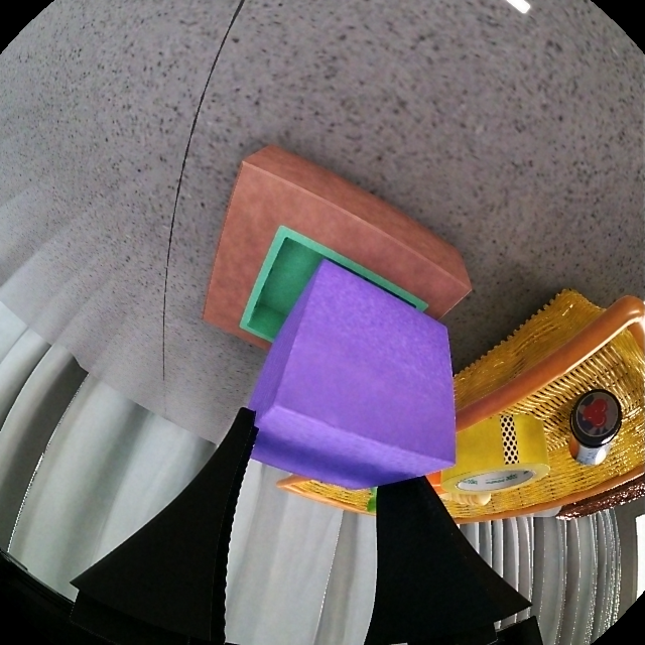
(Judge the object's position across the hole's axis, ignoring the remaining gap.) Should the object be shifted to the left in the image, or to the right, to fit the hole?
It should be shifted to the left.

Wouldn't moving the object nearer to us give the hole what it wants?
Yes
